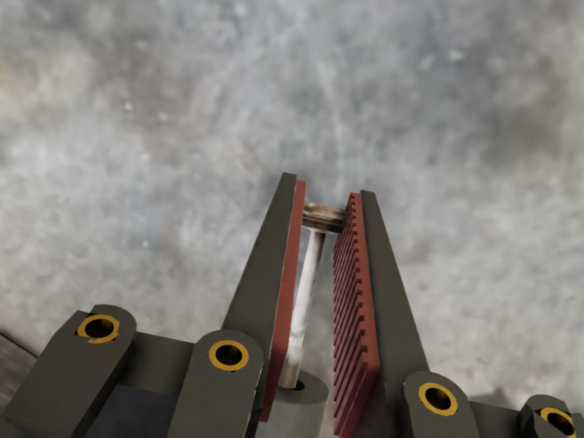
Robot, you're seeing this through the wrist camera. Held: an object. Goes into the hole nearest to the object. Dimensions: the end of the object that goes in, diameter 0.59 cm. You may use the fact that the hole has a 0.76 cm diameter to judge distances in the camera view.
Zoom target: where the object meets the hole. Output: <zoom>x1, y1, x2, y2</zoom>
<zoom>210, 270, 360, 420</zoom>
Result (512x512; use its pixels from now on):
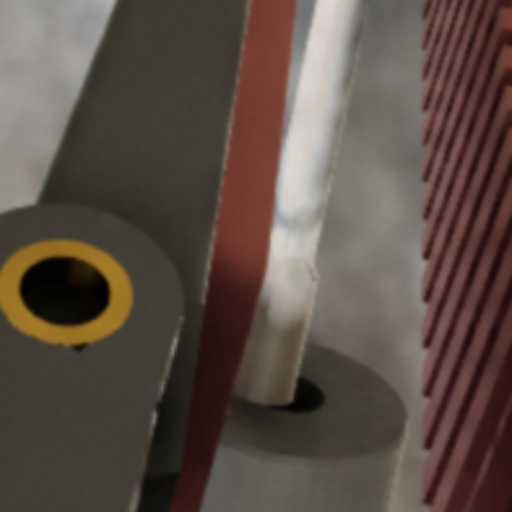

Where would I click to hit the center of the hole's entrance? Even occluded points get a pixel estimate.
(283, 391)

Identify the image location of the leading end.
(259, 392)

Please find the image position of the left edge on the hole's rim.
(242, 381)

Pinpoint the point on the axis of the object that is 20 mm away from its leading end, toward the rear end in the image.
(306, 171)

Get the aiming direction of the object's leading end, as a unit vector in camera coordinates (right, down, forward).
[-0.21, 0.98, 0.00]

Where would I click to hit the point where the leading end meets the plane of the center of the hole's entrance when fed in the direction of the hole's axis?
(256, 409)

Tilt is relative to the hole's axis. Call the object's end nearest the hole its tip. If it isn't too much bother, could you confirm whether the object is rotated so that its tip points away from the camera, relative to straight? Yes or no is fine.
No

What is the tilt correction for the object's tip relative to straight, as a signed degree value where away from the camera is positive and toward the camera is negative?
+7°

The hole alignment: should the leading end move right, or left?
right

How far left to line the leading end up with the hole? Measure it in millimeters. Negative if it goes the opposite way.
-2.1

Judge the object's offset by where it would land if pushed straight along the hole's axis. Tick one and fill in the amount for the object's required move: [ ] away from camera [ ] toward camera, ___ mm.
Away from camera, 4.5 mm

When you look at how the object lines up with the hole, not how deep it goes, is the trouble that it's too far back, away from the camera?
No

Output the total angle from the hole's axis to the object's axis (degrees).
7
